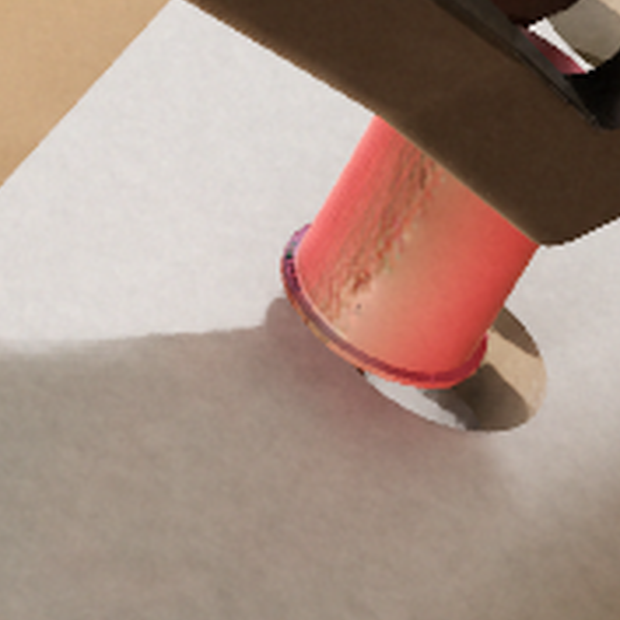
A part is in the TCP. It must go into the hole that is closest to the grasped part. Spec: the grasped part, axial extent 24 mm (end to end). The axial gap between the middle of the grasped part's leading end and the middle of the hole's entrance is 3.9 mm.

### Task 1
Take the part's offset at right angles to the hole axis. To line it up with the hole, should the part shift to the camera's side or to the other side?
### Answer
the other side

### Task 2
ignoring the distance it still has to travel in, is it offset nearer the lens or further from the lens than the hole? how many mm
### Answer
nearer the lens, 5.6 mm

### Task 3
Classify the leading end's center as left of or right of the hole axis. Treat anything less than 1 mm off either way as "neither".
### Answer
Left

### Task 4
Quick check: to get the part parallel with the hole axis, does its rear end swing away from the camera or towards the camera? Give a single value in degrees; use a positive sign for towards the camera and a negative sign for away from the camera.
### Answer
0
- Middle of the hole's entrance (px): (437, 341)
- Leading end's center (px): (381, 310)
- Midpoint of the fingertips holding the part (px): (555, 112)
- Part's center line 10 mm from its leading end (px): (435, 218)
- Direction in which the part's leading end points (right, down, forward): [-0.41, 0.73, 0.55]
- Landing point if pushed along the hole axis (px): (361, 345)
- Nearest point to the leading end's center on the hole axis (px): (457, 306)
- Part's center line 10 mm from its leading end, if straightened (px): (433, 217)
